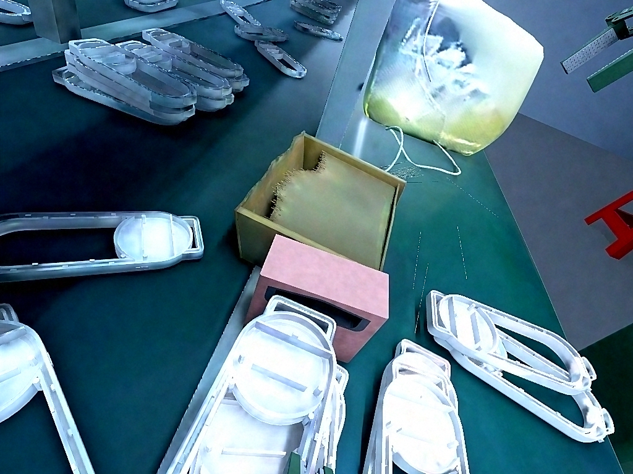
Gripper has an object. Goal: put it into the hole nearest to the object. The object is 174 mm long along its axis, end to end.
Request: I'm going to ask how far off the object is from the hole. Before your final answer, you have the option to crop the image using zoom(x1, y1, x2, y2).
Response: zoom(160, 160, 470, 470)
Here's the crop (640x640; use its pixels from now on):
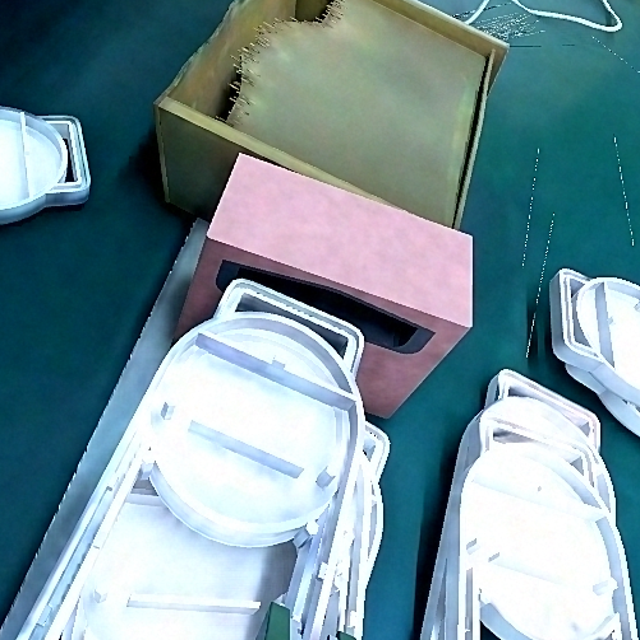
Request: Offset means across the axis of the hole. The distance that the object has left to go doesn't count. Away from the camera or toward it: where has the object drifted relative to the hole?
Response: Toward it
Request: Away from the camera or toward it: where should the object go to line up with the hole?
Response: Away from it
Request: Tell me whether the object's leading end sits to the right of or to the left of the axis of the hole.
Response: left
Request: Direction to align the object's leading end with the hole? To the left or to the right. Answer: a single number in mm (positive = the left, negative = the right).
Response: -9.1
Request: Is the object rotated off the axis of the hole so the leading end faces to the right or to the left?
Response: right
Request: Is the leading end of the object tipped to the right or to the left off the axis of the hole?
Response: right
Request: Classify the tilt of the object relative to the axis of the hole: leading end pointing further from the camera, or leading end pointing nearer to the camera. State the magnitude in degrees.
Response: further, 1°
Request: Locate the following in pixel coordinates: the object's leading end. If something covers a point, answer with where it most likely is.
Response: (296, 310)
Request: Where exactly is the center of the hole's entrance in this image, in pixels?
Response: (324, 307)
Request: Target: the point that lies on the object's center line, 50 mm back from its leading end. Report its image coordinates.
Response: (244, 449)
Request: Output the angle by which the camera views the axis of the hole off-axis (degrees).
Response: 55°
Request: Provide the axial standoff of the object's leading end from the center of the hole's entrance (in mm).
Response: 5.7 mm
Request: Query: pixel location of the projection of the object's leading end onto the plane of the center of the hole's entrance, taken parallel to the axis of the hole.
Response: (299, 296)
